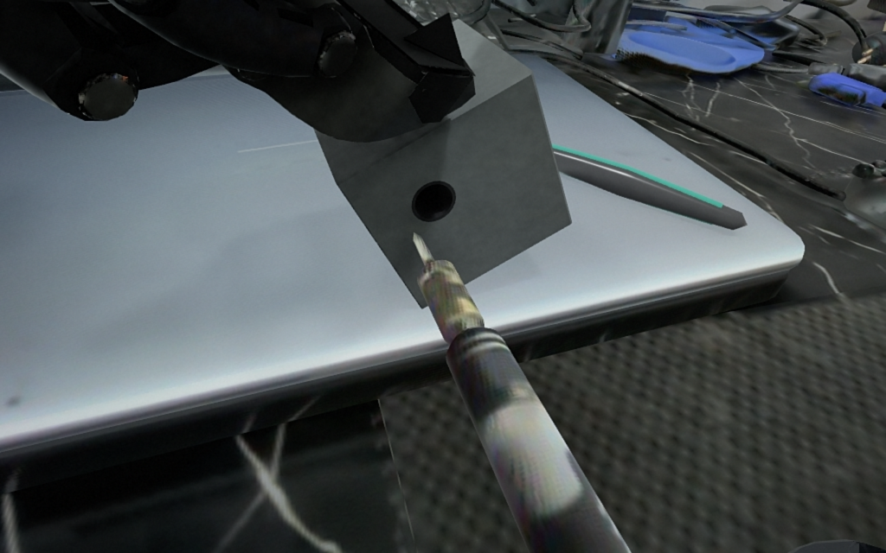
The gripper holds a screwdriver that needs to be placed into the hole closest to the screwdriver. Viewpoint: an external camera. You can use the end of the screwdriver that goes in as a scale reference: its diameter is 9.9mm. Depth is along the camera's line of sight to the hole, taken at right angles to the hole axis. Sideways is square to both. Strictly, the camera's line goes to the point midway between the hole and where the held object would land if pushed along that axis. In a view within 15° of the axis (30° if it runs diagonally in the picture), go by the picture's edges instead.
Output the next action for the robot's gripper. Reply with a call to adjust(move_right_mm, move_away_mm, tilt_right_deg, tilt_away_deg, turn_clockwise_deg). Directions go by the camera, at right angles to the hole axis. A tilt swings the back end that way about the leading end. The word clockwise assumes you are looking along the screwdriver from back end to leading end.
adjust(9.0, -2.4, 1, -1, 0)
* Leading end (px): (413, 232)
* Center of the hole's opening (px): (433, 201)
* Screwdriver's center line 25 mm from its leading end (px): (444, 291)
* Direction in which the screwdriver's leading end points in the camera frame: [-0.33, -0.63, 0.70]
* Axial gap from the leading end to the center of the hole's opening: 3.9 mm
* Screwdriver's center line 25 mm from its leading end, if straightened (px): (445, 289)
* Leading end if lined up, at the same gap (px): (438, 209)
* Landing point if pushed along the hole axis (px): (409, 224)
